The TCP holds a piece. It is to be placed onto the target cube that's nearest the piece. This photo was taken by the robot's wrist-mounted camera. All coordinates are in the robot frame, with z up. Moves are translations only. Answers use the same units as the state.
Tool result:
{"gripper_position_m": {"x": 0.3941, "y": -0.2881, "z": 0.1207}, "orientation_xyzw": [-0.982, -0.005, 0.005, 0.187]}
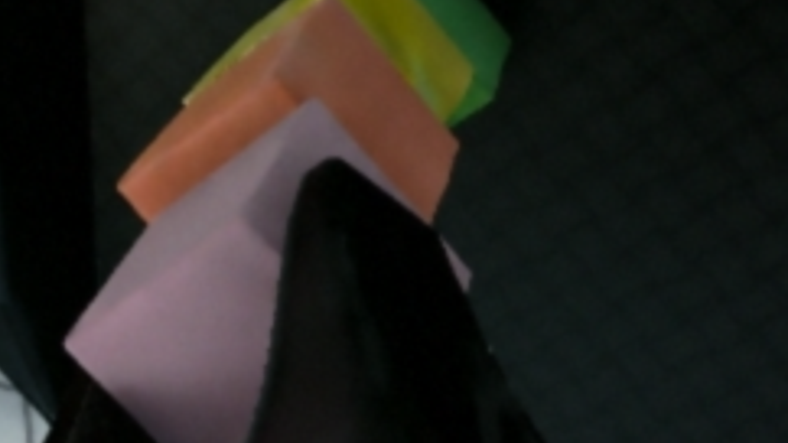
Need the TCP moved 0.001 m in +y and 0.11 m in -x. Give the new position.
{"x": 0.2841, "y": -0.2871, "z": 0.1207}

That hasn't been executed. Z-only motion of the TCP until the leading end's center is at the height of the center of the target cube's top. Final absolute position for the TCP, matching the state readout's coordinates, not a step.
{"x": 0.3941, "y": -0.2881, "z": 0.1181}
